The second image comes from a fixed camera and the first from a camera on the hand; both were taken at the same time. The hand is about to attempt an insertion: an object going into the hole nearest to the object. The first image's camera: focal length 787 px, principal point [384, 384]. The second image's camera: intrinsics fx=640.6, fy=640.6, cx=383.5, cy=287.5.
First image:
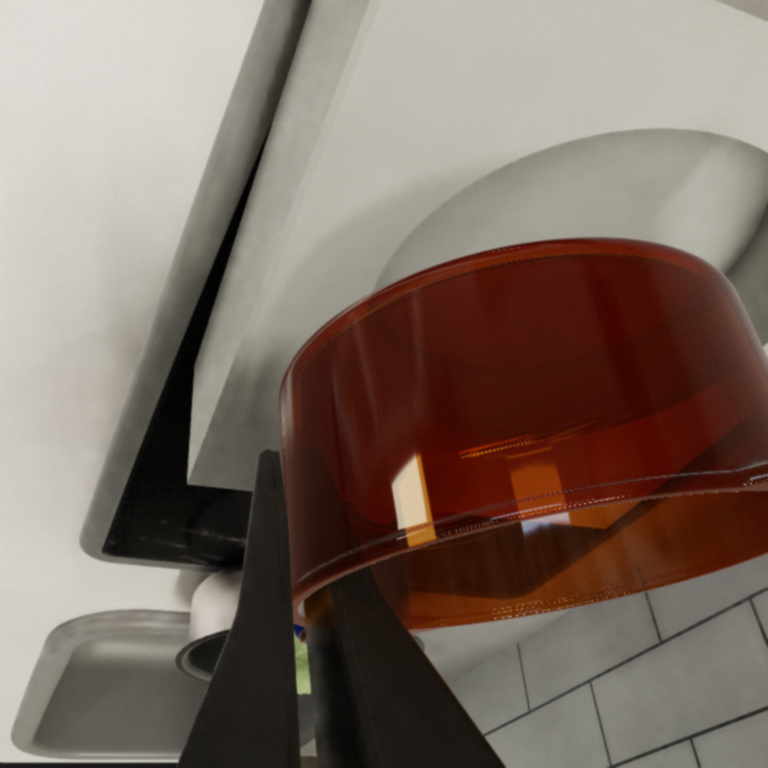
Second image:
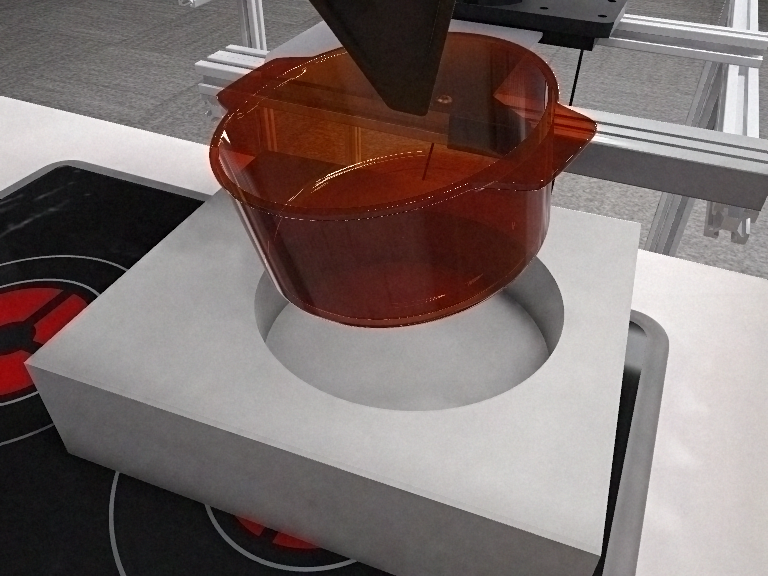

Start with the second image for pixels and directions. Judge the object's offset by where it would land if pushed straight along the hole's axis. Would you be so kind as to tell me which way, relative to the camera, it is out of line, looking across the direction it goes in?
Away from the camera

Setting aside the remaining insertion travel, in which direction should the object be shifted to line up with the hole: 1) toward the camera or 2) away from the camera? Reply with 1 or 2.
1

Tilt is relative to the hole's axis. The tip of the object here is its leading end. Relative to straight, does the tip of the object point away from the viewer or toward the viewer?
away

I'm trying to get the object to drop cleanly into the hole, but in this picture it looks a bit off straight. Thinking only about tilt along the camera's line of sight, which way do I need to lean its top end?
Away from the camera

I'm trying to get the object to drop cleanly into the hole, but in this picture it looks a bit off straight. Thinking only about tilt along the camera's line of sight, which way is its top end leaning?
Toward the camera

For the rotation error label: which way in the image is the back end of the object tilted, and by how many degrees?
Left, 11.1°

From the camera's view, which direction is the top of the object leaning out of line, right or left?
Left

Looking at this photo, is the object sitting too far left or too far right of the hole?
It's sitting too far left.

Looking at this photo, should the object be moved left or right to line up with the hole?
It should be moved right.
